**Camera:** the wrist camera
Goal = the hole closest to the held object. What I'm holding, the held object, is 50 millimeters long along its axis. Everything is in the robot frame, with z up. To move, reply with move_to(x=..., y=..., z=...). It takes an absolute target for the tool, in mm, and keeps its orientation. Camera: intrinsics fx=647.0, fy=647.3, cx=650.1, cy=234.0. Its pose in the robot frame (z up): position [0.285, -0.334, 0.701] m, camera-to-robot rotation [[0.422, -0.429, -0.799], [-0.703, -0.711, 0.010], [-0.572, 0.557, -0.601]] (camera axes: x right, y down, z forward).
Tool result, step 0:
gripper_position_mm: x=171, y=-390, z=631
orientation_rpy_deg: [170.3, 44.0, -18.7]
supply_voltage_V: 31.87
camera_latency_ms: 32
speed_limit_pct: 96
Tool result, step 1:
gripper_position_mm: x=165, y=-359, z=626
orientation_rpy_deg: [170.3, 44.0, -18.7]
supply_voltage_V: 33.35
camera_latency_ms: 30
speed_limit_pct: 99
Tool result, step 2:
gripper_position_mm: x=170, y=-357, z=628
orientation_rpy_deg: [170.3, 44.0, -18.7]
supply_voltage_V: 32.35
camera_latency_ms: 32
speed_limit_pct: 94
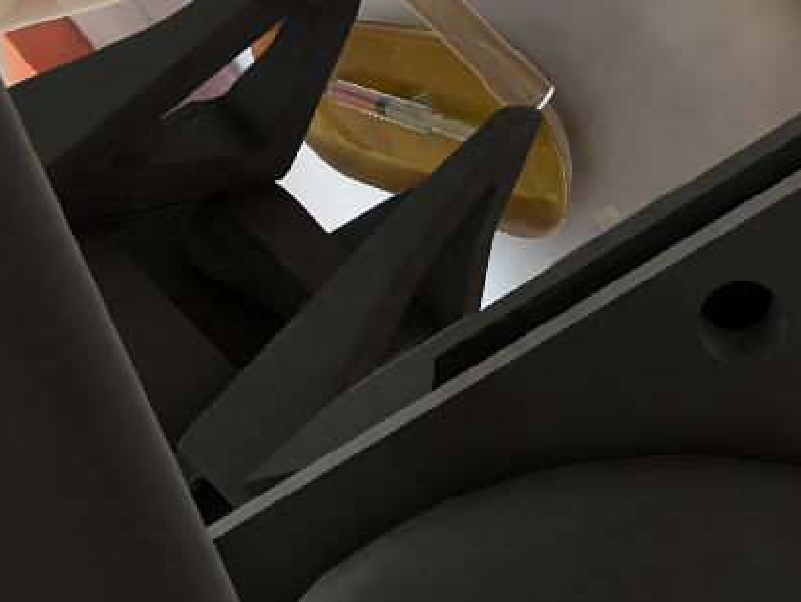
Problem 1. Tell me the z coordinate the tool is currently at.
628 mm

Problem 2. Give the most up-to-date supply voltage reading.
32.35 V
